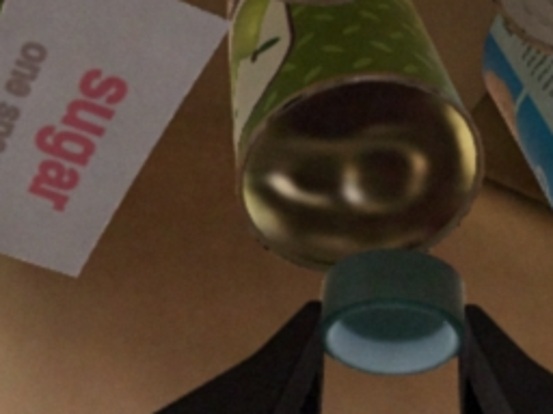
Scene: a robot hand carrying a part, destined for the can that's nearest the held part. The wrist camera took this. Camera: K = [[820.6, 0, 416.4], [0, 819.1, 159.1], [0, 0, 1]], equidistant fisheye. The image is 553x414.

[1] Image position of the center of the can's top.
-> [361, 180]
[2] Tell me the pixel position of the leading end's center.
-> [393, 291]
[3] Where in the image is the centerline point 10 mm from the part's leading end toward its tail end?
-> [392, 335]
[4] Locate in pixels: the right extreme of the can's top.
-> [476, 149]
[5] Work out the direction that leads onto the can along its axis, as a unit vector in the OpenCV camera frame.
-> [-0.22, -0.59, 0.78]
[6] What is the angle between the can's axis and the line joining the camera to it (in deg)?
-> 39°
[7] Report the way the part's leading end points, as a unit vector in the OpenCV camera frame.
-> [0.00, -0.72, 0.69]
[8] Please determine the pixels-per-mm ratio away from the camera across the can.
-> 3.4
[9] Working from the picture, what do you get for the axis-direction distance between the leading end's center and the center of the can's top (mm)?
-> 35.3 mm
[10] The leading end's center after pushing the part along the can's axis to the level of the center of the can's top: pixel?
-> [363, 181]
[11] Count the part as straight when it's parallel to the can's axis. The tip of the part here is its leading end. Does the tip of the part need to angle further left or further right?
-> Further left
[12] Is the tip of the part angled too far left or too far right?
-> Too far right
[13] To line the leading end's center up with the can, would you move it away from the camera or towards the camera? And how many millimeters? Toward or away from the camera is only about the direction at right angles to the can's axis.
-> Towards, 0.4 mm
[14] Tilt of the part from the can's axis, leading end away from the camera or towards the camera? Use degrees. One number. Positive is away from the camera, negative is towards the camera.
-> -7
